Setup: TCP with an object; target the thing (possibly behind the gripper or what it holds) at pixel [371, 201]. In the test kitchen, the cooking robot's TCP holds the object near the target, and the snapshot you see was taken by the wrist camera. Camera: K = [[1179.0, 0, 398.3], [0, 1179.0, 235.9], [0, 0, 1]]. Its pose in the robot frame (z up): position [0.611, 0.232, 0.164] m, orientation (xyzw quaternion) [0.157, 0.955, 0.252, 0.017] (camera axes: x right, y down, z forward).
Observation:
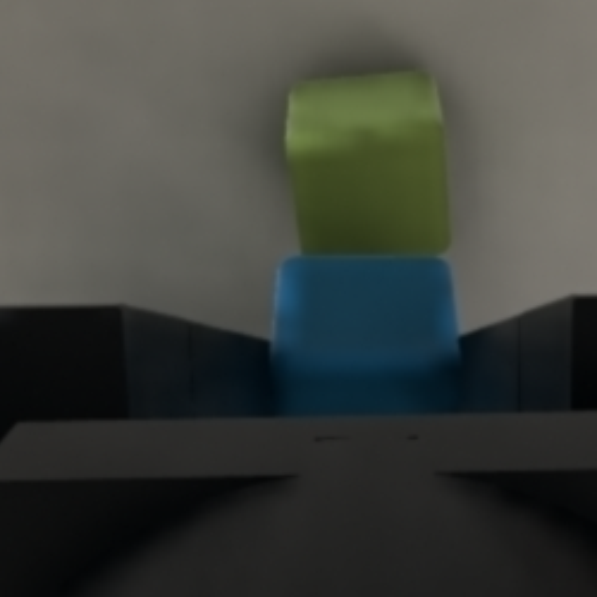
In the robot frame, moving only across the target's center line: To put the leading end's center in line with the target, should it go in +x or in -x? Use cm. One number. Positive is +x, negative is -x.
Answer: -0.5
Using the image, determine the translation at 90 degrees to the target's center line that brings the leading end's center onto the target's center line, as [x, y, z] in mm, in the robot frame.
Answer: [-4.6, -8.6, 0.0]
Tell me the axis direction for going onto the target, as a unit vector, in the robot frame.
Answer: [0.00, 0.00, -1.00]
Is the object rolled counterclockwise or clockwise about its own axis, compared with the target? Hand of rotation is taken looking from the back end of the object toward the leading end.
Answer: clockwise
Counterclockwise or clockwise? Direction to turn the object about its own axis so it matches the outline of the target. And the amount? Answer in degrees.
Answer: counterclockwise, 6°
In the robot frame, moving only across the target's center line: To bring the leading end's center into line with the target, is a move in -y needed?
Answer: yes
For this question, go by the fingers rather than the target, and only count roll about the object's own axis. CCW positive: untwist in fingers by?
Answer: +2°
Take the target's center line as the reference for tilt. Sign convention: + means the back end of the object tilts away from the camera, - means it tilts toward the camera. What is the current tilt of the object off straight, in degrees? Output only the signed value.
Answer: +5
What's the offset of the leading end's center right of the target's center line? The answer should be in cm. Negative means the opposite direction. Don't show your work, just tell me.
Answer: -0.2
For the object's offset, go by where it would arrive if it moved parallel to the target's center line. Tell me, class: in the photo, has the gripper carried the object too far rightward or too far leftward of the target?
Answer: It has carried it too far leftward.
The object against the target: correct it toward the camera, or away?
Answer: toward the camera
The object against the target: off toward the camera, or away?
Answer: away
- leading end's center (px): x=364, y=315
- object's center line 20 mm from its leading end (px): x=365, y=401
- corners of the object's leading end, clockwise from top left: x=280, y=249, x=449, y=250, x=441, y=376, x=284, y=376
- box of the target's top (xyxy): [287, 127, 450, 270]
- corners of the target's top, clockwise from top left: x=287, y=141, x=441, y=127, x=450, y=257, x=304, y=270
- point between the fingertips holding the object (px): x=380, y=369
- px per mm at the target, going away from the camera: 5.2
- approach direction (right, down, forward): [-0.05, -0.49, 0.87]
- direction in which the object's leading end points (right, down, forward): [-0.03, -0.56, 0.83]
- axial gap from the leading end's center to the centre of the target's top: 2.1 cm
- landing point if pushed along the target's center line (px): x=361, y=250
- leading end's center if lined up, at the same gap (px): x=374, y=263
